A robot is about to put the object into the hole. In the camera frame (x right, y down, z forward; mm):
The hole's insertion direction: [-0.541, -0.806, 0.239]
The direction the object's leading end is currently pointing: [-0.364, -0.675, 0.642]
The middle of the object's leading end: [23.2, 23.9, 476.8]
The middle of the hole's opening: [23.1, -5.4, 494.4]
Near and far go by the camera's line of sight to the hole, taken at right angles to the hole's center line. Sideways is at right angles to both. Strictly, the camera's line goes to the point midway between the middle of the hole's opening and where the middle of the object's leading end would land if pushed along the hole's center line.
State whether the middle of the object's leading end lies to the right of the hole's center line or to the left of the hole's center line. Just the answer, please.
Left
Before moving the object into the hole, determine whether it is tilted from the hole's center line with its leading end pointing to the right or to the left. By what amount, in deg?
3° right
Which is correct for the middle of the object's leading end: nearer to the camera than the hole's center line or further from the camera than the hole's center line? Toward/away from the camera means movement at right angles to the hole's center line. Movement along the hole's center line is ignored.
Nearer
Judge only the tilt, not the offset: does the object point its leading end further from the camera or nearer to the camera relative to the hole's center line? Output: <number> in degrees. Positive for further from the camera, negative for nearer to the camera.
+26
